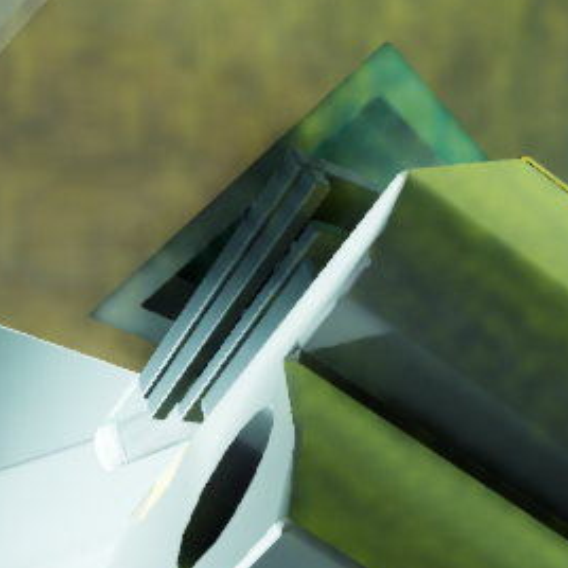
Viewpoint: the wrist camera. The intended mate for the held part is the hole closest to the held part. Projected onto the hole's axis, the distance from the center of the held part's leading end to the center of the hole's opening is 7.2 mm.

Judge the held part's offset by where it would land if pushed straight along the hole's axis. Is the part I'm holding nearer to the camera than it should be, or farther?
It's nearer than it should be.
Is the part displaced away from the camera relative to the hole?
No
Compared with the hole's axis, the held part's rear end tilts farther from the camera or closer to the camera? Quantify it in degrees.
Closer, 5°
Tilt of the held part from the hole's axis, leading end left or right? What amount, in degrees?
Right, 1°
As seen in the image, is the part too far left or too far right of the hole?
Too far left
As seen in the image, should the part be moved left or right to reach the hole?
Right
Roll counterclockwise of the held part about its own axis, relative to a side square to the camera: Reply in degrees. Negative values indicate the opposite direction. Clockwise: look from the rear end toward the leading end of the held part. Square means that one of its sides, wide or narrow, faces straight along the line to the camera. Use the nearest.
36
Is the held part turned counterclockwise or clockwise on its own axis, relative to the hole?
Counterclockwise
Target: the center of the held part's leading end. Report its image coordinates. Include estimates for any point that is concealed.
[333, 306]
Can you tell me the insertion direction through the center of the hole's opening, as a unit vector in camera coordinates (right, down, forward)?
[-0.37, -0.70, 0.61]
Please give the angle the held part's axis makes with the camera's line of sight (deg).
50°
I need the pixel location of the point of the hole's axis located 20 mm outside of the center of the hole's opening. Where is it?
[399, 364]
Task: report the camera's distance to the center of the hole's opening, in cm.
12.2 cm
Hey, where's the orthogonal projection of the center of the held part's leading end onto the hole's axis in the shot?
[363, 300]
